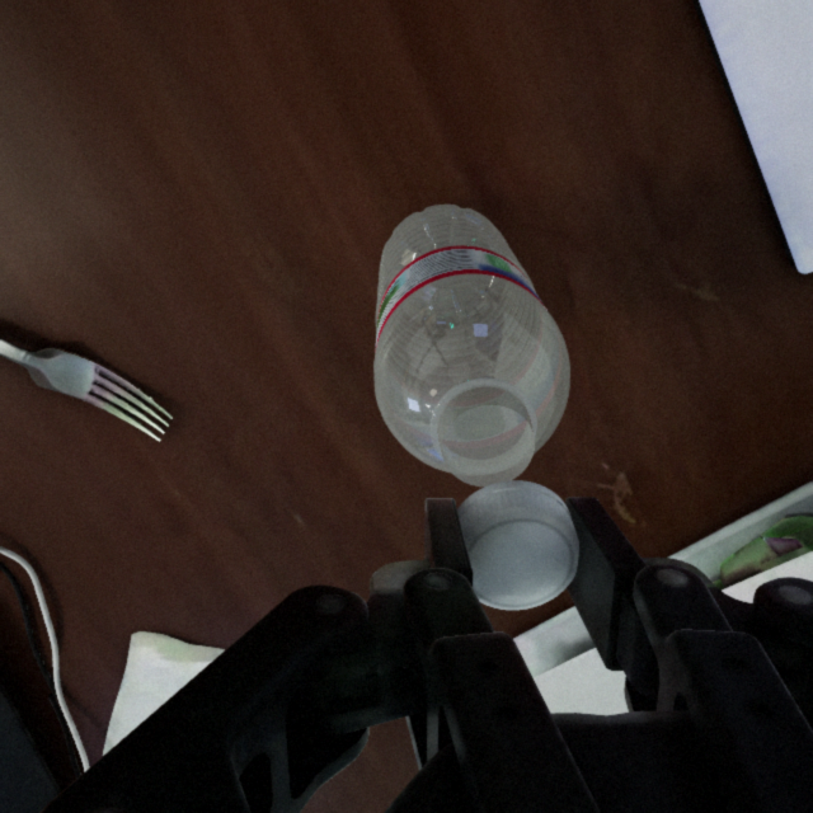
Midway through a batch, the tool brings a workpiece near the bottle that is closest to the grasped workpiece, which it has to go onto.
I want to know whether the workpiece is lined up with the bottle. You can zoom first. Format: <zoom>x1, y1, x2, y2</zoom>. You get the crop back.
<zoom>310, 370, 630, 690</zoom>
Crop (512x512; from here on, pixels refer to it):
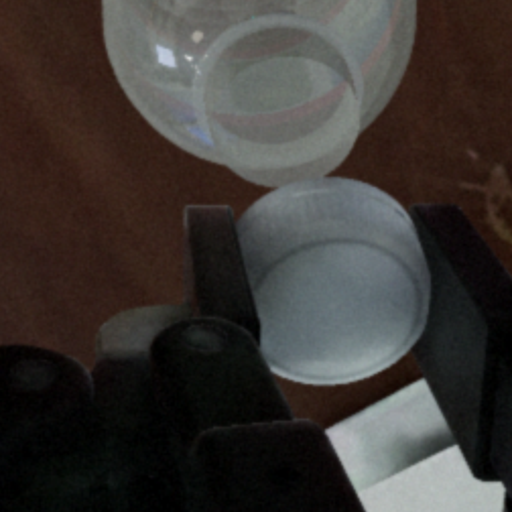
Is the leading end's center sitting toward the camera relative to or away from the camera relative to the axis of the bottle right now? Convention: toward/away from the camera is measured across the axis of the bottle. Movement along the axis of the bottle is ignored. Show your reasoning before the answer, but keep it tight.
Leading end at (320,259), bottle at (285,124)
Gap along the axis ≈ 27.3 mm
Pushed straight on, it lands at (296,164)
Its miss has a component of 42.2 px away from the camera
Scale that way ≈ 5.24 px/mm
Offset = 42.2 / 5.24 = 8.1 mm
Final answer: away
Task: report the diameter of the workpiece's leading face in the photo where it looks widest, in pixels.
198 px
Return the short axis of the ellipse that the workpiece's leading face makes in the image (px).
159 px
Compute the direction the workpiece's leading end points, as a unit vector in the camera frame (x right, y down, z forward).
[-0.03, -0.44, 0.90]
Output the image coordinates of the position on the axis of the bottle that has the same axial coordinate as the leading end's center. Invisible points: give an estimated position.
(307,215)
